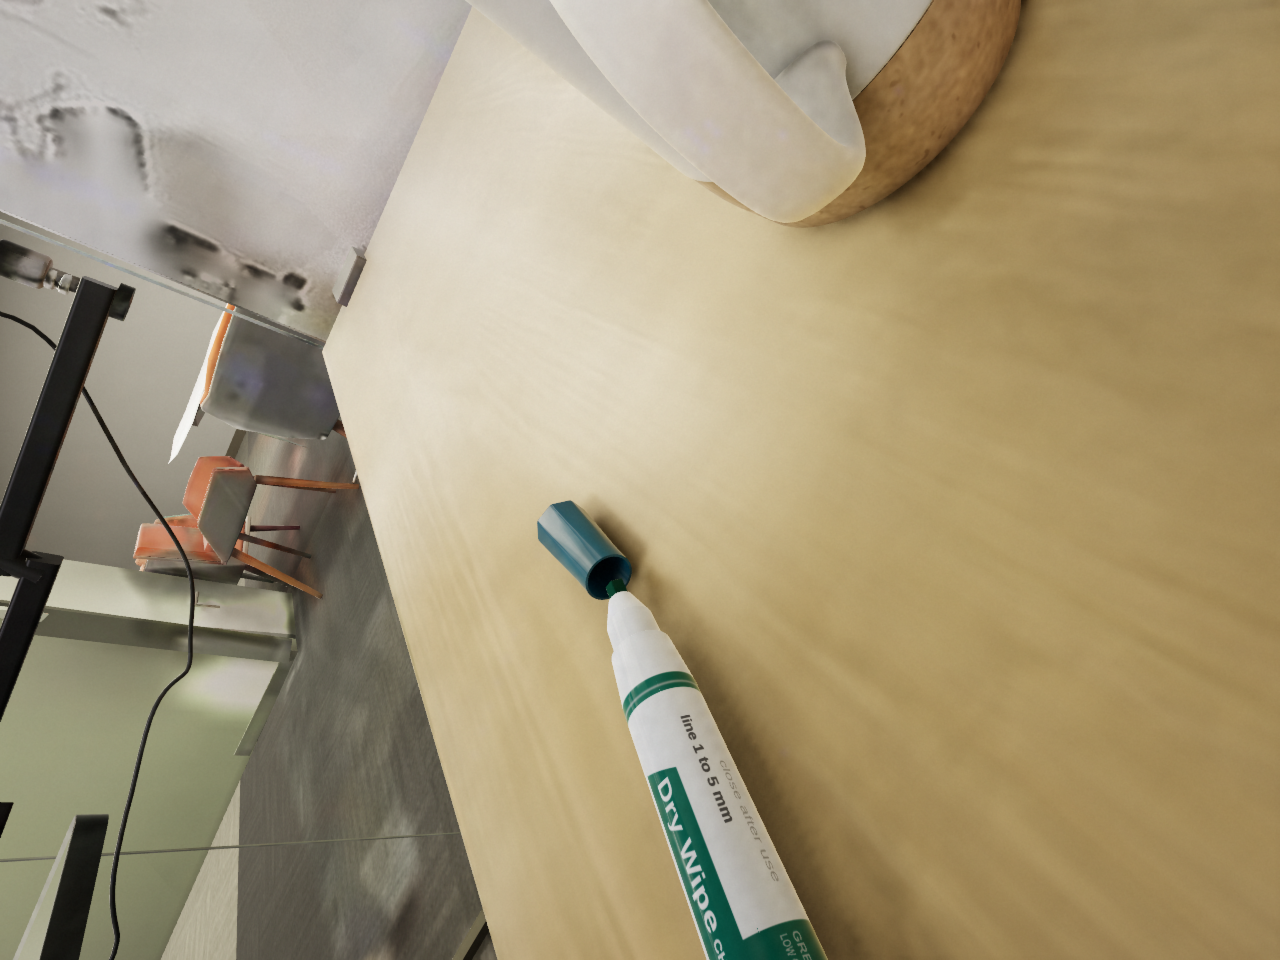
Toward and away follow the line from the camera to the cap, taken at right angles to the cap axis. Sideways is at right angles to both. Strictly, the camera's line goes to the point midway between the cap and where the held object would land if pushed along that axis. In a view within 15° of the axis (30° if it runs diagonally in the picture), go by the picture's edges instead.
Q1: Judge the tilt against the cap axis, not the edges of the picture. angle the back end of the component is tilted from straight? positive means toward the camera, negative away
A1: -5°
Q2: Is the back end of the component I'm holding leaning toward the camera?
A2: No.
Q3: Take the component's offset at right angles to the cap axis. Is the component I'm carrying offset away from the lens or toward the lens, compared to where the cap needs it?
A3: It's offset toward the lens.
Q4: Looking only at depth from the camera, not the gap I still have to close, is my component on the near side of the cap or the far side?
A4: It's on the near side.
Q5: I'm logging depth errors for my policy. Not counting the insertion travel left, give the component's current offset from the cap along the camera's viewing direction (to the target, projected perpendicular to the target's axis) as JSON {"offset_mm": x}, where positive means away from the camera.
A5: {"offset_mm": -2.4}
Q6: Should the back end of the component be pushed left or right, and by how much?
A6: Right, 15°
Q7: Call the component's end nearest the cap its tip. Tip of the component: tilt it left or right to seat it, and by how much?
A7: Left by 15°
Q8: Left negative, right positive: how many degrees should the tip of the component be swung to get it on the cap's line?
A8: -15°
